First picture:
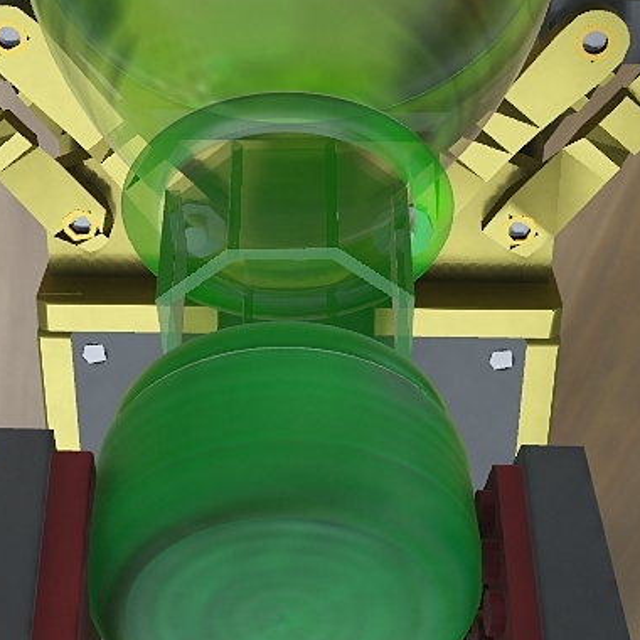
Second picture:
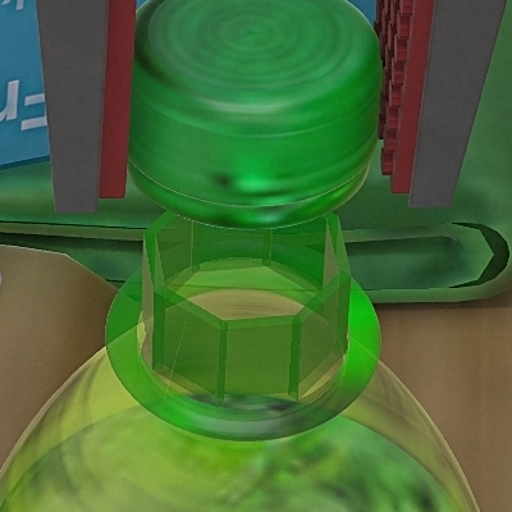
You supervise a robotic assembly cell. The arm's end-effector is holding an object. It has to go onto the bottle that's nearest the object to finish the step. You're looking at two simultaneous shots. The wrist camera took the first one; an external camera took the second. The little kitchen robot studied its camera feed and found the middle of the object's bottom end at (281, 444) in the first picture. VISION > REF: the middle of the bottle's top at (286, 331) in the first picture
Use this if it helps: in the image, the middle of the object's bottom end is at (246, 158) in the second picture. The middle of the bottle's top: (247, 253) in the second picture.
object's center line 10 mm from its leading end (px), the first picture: (282, 541)
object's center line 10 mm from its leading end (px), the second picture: (249, 85)
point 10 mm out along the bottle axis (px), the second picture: (249, 193)
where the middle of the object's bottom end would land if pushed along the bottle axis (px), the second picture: (242, 239)
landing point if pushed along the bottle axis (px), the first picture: (283, 316)
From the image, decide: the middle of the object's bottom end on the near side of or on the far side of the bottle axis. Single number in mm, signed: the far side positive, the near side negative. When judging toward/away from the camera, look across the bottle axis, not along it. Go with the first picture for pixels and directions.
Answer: -2.2
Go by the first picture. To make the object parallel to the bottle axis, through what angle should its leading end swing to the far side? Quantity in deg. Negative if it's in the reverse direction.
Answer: -10
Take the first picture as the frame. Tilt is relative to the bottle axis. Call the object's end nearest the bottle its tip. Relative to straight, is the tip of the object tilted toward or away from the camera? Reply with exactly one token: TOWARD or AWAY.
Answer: AWAY
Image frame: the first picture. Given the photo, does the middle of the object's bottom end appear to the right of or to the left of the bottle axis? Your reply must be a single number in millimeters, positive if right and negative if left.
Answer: -0.3
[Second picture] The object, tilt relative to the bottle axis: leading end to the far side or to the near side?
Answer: near side
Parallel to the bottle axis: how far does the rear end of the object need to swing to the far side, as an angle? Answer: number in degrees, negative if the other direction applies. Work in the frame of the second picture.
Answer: -10
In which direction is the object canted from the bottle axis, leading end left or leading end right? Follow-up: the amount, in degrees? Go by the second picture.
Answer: 0°
